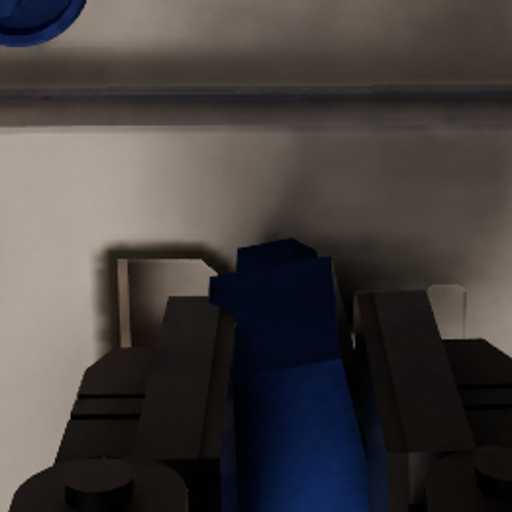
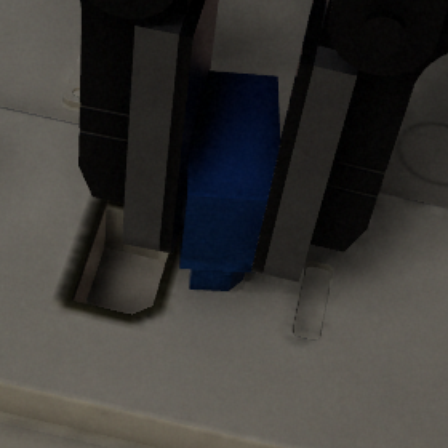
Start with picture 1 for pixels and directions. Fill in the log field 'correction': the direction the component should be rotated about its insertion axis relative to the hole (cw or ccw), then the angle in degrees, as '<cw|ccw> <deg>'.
cw 12
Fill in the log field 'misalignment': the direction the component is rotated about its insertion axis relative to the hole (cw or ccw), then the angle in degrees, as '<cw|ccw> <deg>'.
ccw 12
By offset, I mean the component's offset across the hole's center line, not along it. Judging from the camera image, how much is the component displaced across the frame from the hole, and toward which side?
12 mm toward the right
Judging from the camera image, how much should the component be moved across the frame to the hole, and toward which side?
12 mm toward the left
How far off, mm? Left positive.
-12 mm
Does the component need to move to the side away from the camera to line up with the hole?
Yes
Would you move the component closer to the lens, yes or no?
No
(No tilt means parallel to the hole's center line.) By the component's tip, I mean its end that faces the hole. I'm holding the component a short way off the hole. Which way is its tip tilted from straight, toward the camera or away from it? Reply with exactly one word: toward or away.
toward
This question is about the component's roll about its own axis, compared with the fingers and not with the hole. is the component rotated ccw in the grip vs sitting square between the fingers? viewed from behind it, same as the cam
yes
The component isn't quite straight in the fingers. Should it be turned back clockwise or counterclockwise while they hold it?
It should be turned back clockwise, 11 degrees.
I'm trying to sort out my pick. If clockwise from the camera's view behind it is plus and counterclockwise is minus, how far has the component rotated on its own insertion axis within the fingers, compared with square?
-11°
